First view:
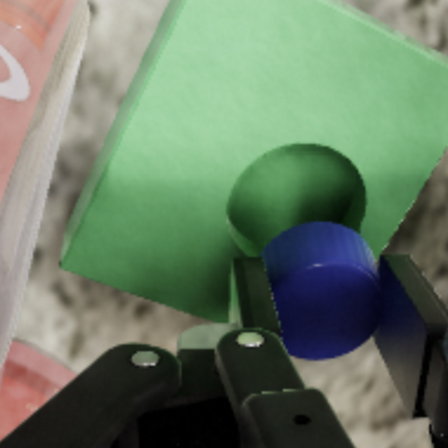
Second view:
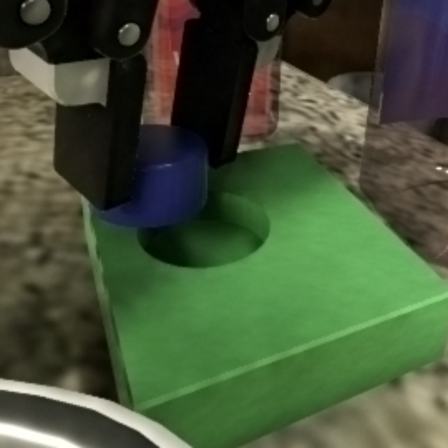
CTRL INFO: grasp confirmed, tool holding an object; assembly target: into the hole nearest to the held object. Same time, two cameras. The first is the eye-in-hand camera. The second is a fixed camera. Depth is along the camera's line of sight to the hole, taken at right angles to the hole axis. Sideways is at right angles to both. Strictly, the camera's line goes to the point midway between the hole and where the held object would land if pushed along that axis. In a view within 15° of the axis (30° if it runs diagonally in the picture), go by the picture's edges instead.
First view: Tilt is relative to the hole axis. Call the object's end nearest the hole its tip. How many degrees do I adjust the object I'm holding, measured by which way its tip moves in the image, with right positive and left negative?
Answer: -4.1°
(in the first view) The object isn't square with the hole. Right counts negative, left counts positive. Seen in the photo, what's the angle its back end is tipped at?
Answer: 4.1°
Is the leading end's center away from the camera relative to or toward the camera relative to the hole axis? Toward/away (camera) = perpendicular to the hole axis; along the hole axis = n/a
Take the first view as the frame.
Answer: Away
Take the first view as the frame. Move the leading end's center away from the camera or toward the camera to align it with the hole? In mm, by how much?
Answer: Toward, 17.6 mm
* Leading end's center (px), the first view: (314, 274)
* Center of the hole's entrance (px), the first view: (298, 209)
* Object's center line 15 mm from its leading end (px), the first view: (323, 310)
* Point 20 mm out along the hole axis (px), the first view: (315, 252)
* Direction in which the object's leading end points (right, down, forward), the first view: [0.01, -0.43, 0.90]
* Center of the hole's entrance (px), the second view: (205, 225)
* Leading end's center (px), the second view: (149, 197)
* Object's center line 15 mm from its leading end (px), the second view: (150, 147)
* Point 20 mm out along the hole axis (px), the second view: (205, 159)
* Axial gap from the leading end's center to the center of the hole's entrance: 3.4 mm
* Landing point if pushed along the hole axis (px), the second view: (150, 208)
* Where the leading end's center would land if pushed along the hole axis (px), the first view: (311, 267)
